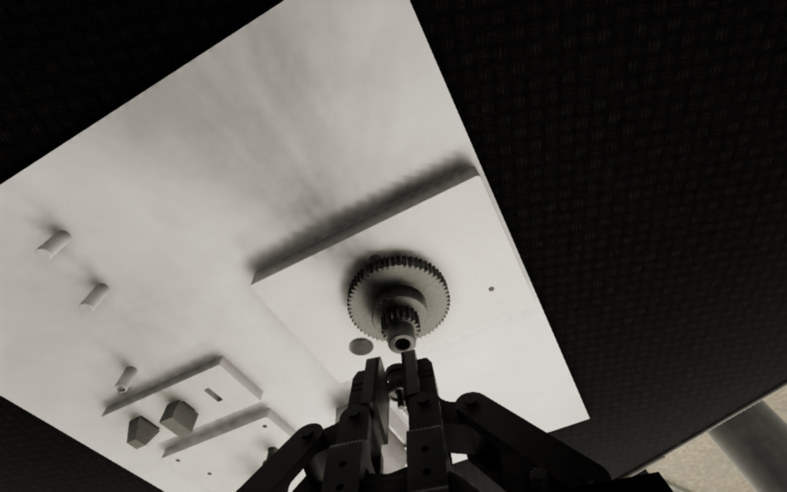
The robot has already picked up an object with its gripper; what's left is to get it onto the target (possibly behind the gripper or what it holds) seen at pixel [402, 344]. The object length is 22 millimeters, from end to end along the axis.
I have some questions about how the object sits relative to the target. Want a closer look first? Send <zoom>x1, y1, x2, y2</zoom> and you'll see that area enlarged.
<zoom>330, 290, 460, 420</zoom>
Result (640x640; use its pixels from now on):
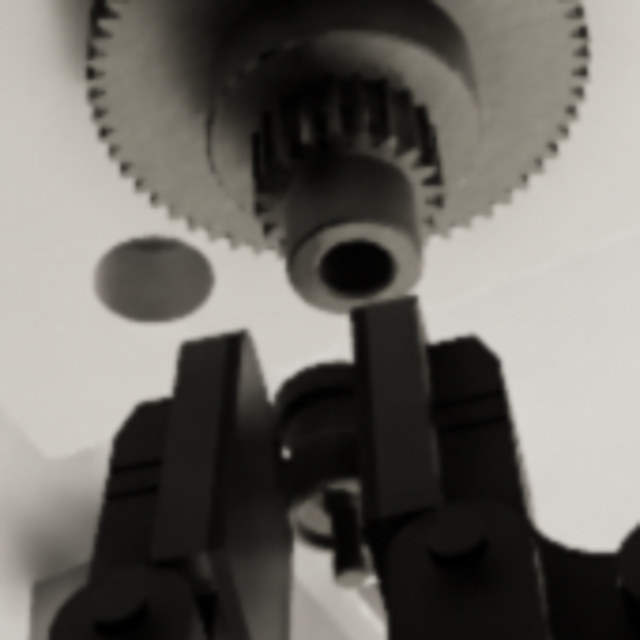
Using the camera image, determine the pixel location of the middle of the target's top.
(355, 270)
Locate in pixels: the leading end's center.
(335, 401)
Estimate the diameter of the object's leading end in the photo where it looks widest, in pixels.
127 px
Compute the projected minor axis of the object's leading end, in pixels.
83 px
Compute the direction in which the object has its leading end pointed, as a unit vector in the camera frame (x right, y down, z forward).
[-0.06, -0.57, 0.82]
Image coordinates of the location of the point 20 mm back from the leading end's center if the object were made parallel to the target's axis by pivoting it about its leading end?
(347, 562)
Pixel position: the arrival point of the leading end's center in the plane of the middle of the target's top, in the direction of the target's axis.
(328, 309)
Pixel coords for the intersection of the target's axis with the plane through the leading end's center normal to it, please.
(364, 361)
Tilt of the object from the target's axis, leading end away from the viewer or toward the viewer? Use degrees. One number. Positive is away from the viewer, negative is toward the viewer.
-2
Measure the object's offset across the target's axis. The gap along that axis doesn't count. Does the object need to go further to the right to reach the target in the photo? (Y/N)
Y
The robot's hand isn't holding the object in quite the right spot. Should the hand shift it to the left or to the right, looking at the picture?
It should shift it to the right.
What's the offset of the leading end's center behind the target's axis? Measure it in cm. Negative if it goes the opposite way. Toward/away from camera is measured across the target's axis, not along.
+0.58
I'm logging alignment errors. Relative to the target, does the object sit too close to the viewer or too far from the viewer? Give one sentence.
It sits too far from the viewer.
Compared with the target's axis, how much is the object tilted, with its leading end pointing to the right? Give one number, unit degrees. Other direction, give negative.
0
